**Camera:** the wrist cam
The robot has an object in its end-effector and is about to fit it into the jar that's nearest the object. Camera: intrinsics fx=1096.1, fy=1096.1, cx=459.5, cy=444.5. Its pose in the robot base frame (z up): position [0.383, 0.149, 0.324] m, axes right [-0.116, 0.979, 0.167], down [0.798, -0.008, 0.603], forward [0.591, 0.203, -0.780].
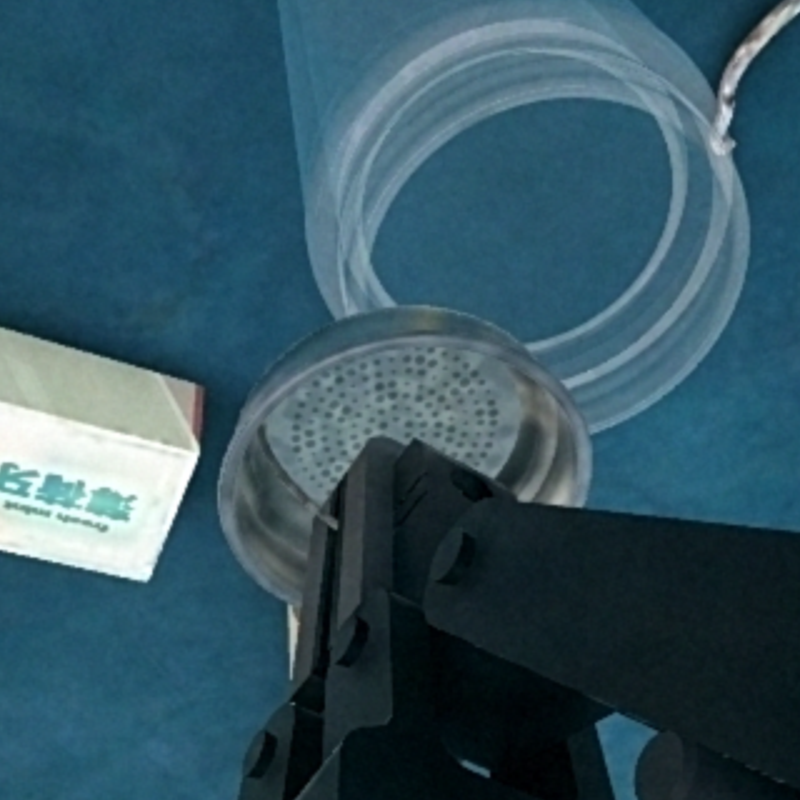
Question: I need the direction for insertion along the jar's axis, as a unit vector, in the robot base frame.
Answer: [0.00, 0.00, -1.00]

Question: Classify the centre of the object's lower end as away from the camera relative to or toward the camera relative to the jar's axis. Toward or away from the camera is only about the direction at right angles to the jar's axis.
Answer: Away

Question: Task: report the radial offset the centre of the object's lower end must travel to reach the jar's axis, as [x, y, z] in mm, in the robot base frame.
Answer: [-22.9, 21.1, 0.0]

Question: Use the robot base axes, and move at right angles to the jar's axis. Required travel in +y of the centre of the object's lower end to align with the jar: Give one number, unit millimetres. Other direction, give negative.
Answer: 21.1

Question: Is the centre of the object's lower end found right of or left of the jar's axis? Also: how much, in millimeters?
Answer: Left, 28.2 mm

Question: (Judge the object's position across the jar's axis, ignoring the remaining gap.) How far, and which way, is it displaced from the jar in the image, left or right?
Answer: 28.2 mm left

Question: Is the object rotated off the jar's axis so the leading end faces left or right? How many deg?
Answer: Left, 1°

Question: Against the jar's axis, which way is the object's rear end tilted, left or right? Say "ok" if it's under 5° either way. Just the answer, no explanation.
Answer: ok
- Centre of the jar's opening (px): (554,284)
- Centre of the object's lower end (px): (395,429)
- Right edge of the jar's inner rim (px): (735,224)
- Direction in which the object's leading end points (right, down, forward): [-0.18, -0.61, 0.77]
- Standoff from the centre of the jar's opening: 3.2 mm
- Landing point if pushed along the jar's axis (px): (393,416)
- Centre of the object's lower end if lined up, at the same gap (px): (559,295)
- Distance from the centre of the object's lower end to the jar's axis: 31.1 mm
